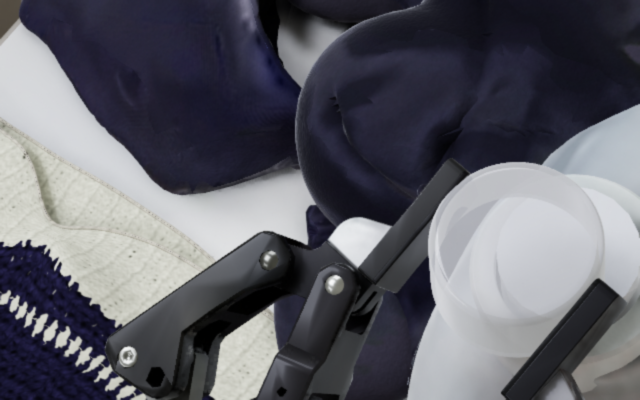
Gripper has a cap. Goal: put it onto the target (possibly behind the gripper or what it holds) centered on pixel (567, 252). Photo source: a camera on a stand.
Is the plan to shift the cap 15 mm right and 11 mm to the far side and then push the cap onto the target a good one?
Not yet. Swing the cap's back end 3 degrees left, pivoting on its lower end. Then make that move, and slide it straight on.
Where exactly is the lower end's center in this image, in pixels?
[517, 273]
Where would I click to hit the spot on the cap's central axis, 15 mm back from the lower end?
[516, 255]
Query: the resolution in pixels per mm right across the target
3.6
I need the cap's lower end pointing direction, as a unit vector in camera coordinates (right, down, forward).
[0.14, 0.36, 0.92]
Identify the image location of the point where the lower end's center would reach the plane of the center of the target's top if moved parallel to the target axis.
[523, 298]
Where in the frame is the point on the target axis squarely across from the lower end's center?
[564, 225]
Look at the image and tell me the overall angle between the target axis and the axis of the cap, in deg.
4 degrees
